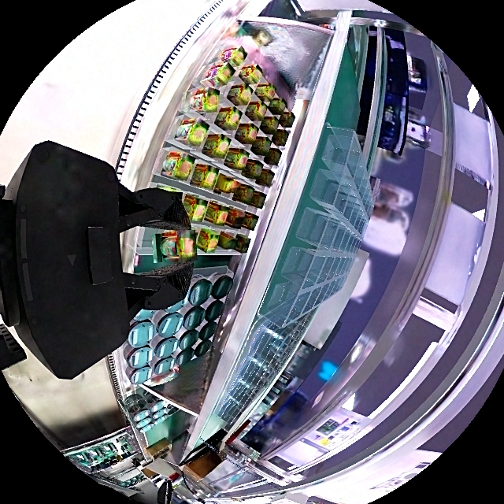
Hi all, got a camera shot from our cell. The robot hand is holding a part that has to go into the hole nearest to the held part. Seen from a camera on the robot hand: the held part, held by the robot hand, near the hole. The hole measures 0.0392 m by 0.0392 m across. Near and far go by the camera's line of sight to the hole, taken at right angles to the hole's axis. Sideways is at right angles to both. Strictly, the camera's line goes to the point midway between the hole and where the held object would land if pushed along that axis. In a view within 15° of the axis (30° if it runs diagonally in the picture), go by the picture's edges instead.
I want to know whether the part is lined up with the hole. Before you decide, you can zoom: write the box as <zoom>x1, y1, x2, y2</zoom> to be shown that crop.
<zoom>130, 200, 230, 300</zoom>
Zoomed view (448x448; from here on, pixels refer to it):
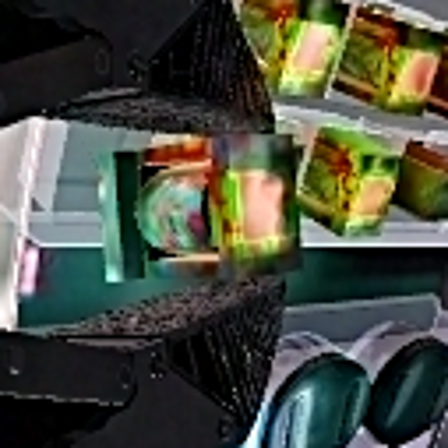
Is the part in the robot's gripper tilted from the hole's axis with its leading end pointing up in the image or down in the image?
down
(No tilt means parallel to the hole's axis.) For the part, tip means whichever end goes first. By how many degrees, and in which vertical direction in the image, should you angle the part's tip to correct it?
20° up
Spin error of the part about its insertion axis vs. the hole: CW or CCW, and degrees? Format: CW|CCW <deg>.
CCW 6
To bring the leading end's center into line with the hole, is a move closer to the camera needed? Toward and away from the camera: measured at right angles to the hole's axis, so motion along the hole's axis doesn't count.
no
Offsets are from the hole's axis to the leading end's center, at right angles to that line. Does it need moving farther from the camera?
Yes.
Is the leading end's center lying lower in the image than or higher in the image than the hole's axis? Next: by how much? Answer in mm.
lower, 6 mm
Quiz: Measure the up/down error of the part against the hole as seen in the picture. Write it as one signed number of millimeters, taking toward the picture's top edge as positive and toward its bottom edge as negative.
-6 mm
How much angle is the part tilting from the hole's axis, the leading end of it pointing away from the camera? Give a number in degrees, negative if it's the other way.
13
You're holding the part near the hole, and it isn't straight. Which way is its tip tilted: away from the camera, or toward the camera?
away
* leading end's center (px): (148, 212)
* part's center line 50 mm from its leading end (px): (260, 204)
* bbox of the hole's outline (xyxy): [48, 90, 190, 227]
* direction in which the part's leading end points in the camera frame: [-0.84, 0.02, 0.53]
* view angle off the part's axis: 31°
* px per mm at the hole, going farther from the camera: 2.7
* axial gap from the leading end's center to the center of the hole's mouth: 31 mm
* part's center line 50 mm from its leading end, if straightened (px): (252, 292)
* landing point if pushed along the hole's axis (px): (99, 173)
